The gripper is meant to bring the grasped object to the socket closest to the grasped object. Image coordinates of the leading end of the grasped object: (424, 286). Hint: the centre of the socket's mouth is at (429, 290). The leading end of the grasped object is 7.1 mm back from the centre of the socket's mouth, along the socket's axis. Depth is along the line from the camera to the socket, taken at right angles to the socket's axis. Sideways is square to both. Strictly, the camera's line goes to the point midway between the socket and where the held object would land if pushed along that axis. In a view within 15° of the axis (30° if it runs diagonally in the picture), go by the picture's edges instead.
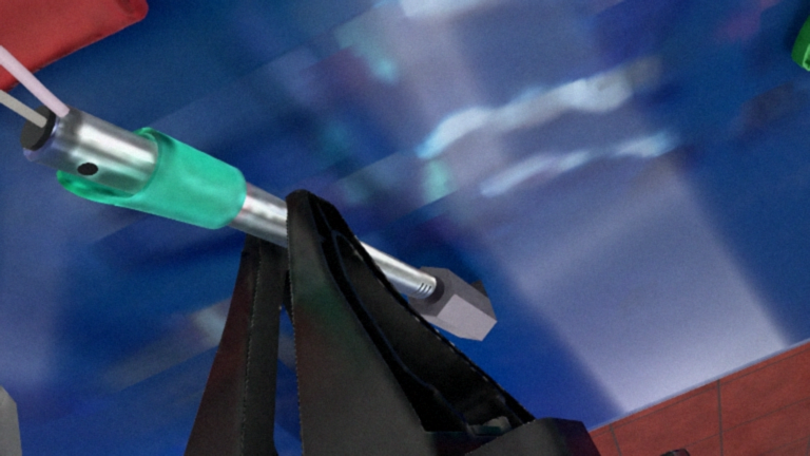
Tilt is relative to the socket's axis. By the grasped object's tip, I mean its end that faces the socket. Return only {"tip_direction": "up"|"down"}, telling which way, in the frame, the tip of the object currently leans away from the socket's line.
{"tip_direction": "up"}
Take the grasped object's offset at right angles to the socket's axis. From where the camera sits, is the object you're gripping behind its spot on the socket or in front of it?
In front
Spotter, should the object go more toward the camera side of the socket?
No
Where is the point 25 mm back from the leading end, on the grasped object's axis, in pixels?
(388, 271)
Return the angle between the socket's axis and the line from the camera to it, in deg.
30
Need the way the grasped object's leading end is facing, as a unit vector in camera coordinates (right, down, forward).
[0.48, 0.27, 0.83]
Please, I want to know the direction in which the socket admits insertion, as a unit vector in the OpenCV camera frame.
[0.46, 0.35, 0.81]
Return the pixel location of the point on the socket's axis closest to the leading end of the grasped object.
(420, 285)
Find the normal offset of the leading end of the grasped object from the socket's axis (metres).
0.0017
